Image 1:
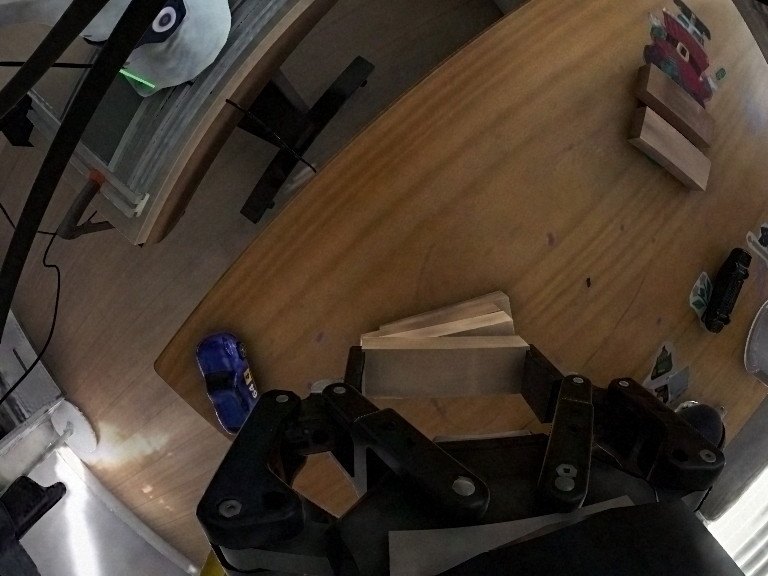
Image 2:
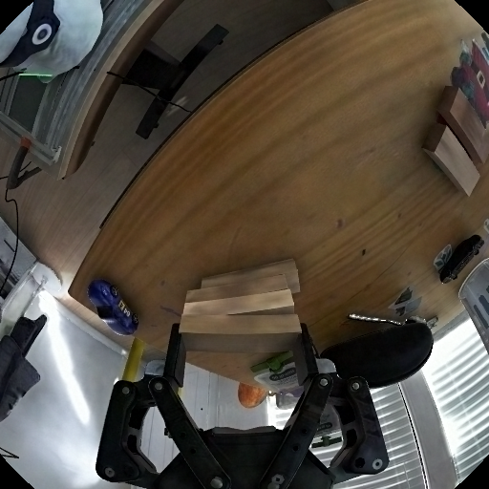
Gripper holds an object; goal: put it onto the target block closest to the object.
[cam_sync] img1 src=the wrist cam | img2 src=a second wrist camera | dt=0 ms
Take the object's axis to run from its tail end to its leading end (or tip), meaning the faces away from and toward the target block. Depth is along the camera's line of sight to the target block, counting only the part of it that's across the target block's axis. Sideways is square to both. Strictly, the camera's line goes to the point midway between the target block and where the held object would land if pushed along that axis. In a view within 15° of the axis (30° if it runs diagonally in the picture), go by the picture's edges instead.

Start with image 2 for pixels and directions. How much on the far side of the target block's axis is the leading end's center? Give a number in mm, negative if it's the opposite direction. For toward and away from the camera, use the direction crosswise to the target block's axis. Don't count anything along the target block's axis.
-0.2
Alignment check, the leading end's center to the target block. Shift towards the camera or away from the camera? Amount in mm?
0.2 mm away
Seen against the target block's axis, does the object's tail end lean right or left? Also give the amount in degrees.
0°
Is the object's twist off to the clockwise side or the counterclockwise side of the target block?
clockwise
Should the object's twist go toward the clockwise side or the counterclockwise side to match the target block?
counterclockwise
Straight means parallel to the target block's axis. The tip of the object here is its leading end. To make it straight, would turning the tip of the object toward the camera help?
Yes
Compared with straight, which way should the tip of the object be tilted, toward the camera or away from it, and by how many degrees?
Toward the camera, 2°
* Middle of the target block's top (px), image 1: (441, 359)
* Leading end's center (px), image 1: (442, 360)
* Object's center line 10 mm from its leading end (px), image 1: (445, 369)
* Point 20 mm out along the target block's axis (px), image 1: (448, 379)
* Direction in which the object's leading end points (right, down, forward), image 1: [-0.01, -0.22, 0.98]
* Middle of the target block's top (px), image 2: (239, 324)
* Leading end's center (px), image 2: (239, 326)
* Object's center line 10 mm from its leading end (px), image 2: (240, 338)
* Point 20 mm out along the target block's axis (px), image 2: (240, 349)
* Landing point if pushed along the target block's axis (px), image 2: (239, 323)
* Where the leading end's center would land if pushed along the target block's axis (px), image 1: (441, 358)
